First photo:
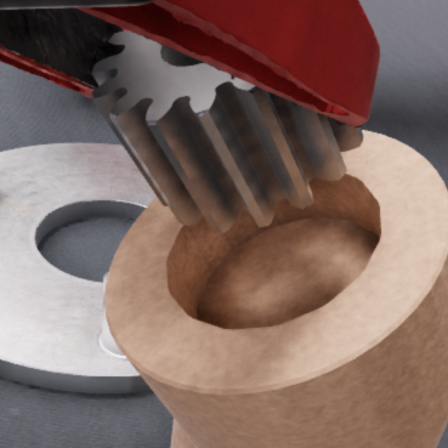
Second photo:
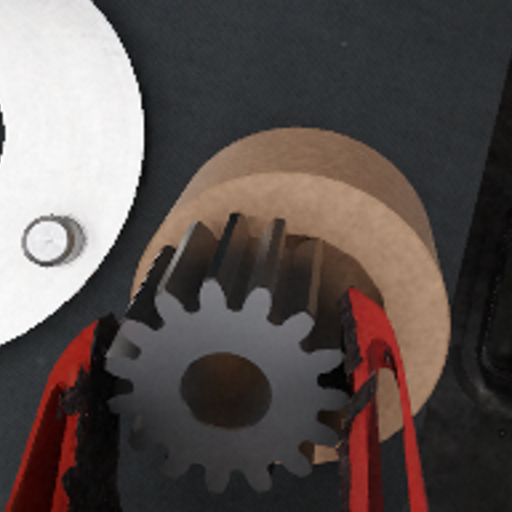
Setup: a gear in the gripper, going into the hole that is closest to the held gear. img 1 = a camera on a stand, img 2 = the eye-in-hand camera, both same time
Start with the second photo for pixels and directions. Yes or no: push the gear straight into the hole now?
No. Tilt the gear's rear end 3.3° towards the camera, pivoting on its leading end. Move the gear 8.9 mm right and 9.0 mm away from the camera. Then slide it straight in.
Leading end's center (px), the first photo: (259, 151)
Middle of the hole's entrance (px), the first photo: (271, 240)
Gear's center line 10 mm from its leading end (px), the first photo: (239, 110)
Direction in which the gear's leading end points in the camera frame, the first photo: [0.28, 0.57, 0.77]
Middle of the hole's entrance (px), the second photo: (287, 326)
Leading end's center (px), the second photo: (248, 307)
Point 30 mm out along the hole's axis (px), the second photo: (271, 415)
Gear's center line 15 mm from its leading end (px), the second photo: (236, 353)
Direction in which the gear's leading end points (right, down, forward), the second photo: [0.08, -0.27, 0.96]
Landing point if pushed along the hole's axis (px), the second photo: (256, 280)
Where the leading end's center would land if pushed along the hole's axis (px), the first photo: (278, 196)
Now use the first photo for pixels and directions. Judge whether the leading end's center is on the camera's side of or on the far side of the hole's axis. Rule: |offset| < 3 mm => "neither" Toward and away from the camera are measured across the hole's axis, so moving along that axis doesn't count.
Far side
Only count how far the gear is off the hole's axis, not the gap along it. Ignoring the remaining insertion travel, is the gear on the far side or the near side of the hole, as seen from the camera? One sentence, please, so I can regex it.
It is on the far side.
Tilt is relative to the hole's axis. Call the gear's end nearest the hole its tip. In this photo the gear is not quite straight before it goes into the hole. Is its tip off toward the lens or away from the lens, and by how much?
Away from the lens, 1.7°
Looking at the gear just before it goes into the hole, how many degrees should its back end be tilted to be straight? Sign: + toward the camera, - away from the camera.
-1.7°
